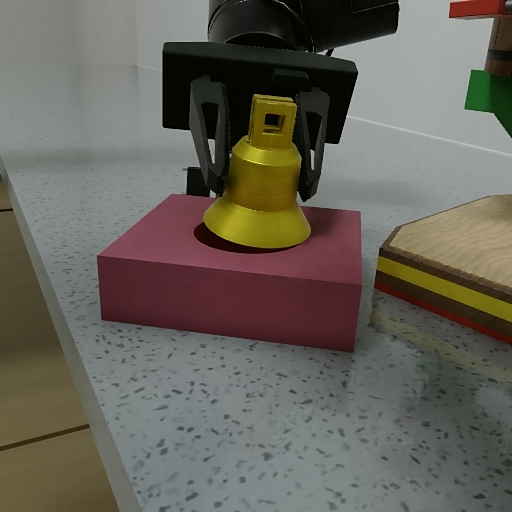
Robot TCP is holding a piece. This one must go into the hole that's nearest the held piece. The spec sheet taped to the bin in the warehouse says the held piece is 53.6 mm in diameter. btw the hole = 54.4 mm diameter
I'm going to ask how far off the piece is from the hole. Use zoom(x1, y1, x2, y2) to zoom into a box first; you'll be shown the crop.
zoom(100, 40, 370, 310)
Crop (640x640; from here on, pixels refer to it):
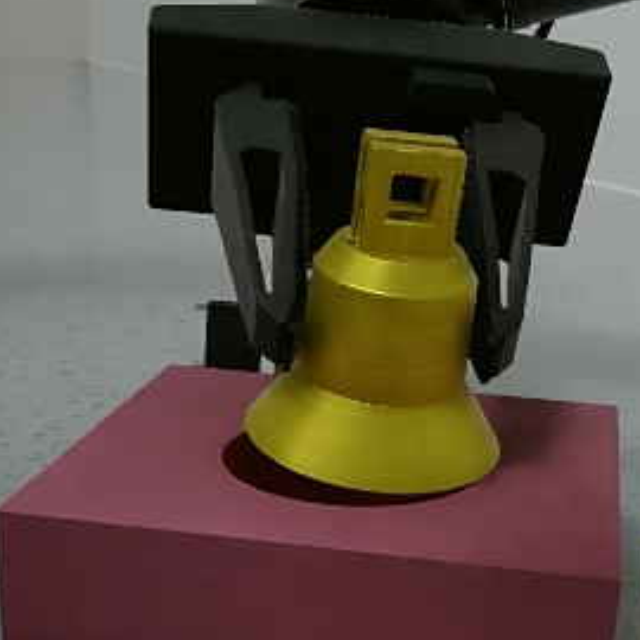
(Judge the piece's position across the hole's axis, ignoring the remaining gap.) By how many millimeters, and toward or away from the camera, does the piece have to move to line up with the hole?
3.5 mm toward the camera.
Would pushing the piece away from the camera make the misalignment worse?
Yes
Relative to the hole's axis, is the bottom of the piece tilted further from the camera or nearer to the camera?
Further
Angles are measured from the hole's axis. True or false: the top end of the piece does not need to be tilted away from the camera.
False
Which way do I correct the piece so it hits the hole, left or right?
left
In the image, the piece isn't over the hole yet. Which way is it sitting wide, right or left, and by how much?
Right, 3.9 mm
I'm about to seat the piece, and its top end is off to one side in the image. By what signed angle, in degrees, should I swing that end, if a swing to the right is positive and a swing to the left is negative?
-5°
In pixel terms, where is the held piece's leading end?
(372, 432)
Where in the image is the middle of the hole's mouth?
(353, 457)
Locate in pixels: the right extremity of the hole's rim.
(483, 463)
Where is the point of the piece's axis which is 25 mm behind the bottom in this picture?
(388, 320)
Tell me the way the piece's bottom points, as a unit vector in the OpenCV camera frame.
[-0.13, 0.87, 0.48]
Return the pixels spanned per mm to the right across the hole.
4.8
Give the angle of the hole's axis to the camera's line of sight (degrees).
70
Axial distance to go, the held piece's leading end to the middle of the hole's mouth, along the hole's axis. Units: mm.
4.5 mm
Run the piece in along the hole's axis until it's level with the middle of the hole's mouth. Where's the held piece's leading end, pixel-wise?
(371, 452)
